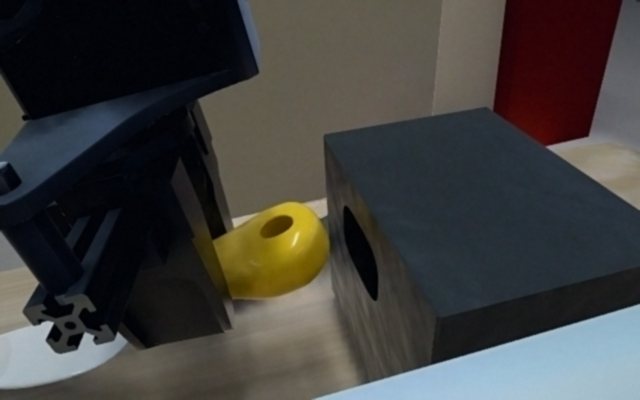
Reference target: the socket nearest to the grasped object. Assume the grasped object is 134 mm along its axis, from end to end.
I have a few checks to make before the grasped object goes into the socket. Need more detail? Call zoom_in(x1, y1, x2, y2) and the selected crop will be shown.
zoom_in(190, 130, 450, 390)
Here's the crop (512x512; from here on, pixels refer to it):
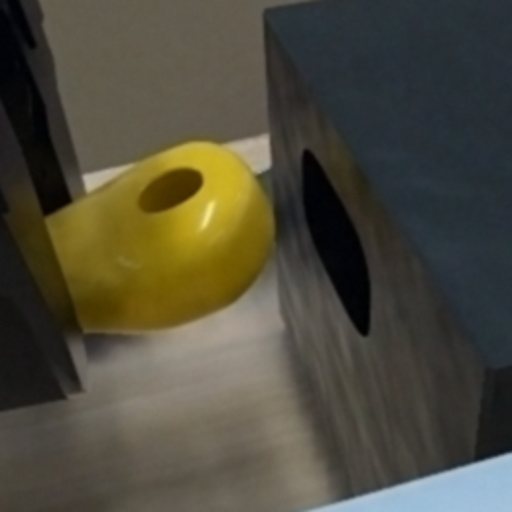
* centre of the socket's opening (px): (333, 238)
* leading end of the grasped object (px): (265, 197)
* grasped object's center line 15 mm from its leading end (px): (169, 235)
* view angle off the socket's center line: 76°
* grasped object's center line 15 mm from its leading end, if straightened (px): (161, 219)
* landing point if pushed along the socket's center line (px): (316, 186)
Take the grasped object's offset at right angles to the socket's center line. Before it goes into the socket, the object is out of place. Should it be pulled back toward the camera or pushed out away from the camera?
Pulled back
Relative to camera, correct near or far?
Near
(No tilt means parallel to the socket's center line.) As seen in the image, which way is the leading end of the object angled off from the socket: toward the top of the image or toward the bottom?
top
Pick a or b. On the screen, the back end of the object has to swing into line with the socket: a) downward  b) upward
b
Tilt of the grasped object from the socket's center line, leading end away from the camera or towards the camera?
towards
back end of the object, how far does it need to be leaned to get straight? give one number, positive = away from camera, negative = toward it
-19°
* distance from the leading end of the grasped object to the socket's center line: 8.2 mm
